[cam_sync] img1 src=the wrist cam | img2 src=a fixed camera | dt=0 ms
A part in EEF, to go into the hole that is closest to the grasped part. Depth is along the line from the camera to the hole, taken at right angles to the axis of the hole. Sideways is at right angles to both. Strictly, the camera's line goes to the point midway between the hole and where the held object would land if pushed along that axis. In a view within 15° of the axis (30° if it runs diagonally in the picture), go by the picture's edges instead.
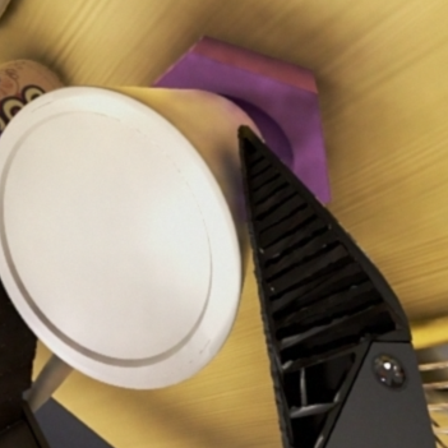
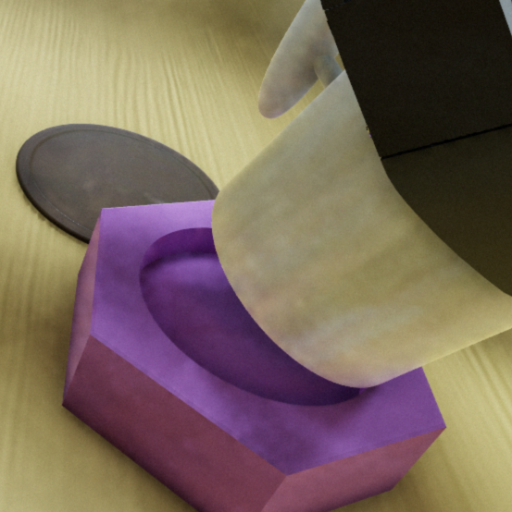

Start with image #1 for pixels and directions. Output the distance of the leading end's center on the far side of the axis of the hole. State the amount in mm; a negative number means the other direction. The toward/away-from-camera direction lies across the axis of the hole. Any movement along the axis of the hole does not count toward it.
-2.4
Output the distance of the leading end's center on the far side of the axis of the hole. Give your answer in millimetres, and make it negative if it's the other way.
-2.4
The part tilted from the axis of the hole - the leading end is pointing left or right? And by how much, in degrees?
10.9 degrees right
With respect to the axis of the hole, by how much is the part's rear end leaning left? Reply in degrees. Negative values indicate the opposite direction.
10.9
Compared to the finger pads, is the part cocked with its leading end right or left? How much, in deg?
0.1 degrees right
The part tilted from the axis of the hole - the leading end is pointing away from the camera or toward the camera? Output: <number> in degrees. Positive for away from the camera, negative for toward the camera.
17.4
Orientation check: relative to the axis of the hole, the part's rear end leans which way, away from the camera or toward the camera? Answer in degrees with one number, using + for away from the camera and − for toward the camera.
-17.4
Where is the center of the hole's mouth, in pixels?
[218, 157]
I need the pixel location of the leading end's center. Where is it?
[195, 161]
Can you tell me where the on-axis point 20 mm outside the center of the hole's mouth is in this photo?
[211, 179]
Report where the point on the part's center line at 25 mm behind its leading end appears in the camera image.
[178, 174]
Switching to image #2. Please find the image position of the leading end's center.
[304, 277]
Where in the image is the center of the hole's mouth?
[257, 305]
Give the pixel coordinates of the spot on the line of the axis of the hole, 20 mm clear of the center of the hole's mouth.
[282, 260]
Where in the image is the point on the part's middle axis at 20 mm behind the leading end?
[352, 244]
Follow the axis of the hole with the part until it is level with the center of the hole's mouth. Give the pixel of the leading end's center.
[287, 306]
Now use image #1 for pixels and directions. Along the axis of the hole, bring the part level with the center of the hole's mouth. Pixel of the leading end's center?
[200, 147]
